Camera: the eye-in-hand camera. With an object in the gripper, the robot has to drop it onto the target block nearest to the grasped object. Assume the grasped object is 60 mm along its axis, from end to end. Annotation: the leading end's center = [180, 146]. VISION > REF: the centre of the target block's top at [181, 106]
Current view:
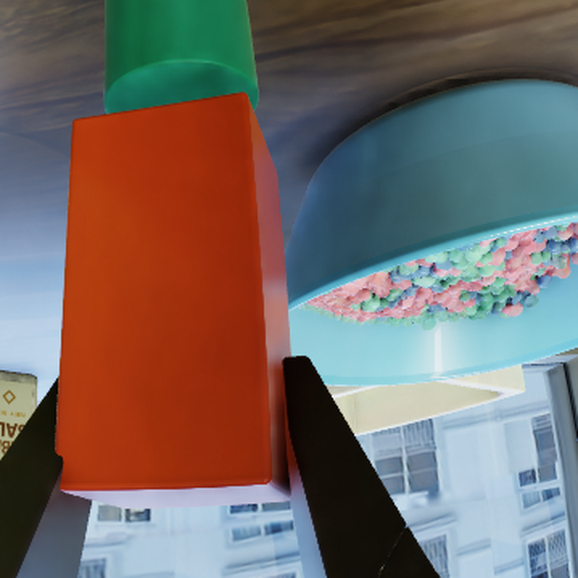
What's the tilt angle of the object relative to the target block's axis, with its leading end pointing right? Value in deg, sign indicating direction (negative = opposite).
0
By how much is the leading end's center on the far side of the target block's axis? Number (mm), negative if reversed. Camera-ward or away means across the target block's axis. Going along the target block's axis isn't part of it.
-3
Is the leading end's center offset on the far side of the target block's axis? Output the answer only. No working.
No
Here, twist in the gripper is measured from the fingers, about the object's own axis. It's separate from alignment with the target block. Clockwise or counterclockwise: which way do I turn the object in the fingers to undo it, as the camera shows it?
clockwise
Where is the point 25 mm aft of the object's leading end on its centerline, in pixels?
[184, 282]
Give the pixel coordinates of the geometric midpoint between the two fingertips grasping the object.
[193, 372]
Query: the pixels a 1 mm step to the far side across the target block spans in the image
2.9
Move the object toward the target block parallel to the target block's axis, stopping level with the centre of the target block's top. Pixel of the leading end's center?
[178, 96]
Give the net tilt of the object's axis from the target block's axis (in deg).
0
